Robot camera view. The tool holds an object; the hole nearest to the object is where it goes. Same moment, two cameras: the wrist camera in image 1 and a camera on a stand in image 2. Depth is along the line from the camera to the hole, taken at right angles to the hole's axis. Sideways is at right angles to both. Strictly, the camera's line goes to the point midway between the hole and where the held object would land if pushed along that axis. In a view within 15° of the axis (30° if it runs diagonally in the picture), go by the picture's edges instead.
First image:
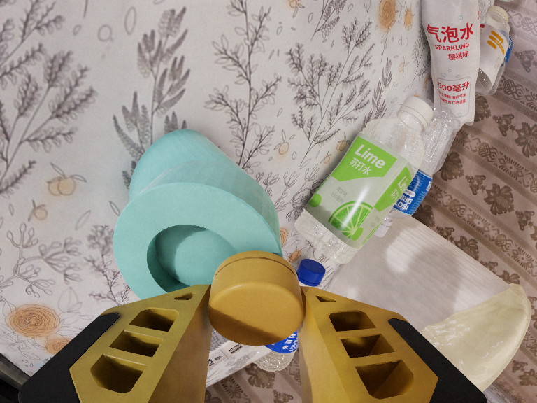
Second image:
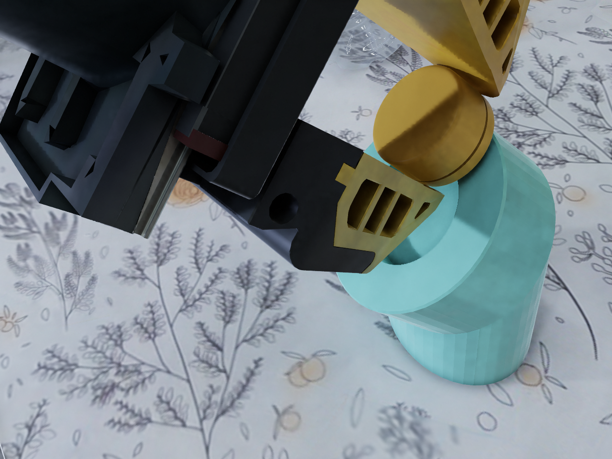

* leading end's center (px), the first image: (255, 285)
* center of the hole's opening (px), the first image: (193, 268)
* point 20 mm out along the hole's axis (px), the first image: (179, 308)
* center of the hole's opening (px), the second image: (407, 207)
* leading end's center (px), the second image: (447, 138)
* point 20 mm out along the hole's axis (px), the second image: (361, 182)
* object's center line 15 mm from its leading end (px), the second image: (415, 115)
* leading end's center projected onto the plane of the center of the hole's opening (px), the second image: (453, 143)
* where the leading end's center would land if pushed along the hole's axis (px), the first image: (255, 279)
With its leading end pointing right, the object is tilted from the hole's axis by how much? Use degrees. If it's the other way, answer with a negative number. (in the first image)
-1
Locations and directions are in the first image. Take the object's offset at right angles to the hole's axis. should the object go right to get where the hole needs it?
no
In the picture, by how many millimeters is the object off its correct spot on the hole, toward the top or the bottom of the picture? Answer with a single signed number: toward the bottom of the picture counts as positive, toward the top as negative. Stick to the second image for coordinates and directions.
-23 mm
